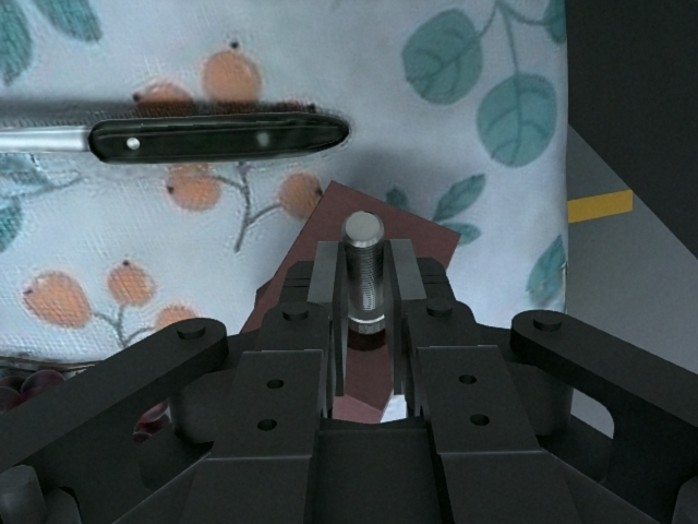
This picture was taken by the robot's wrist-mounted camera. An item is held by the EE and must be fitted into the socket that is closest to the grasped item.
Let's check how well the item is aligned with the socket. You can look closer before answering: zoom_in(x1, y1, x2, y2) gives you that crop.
zoom_in(250, 190, 480, 420)
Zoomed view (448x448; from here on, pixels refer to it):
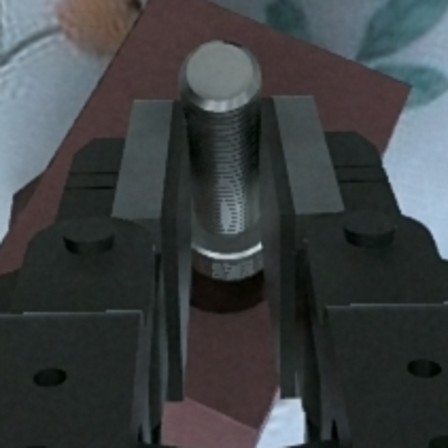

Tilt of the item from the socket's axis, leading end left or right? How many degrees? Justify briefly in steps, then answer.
Leading end at (229, 232)
30 mm back along its center line: (224, 145)
If it were straight, that would be at (249, 133)
The difference has a component of 22.9 px left
At about 7.64 px/mm, that's 22.9 / 7.64 = 3.0 mm
Its tail end leans asin(3.0 / 30) = 6° that way, so its leading end points right
Final answer: 6 degrees right

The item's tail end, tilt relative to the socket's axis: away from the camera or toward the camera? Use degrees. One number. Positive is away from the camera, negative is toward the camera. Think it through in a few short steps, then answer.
If it were straight, the item would be seen about 26° from end-on
It's seen about 22° from end-on
Its tail end leans 26 - 22 = 4° toward the camera, so its leading end points away from the camera
Final answer: -4
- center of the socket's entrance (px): (221, 252)
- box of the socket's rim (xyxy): [155, 193, 287, 314]
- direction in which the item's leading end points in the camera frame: [0.05, 0.44, 0.89]
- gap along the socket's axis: 7.8 mm
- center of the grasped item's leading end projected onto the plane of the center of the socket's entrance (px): (224, 253)
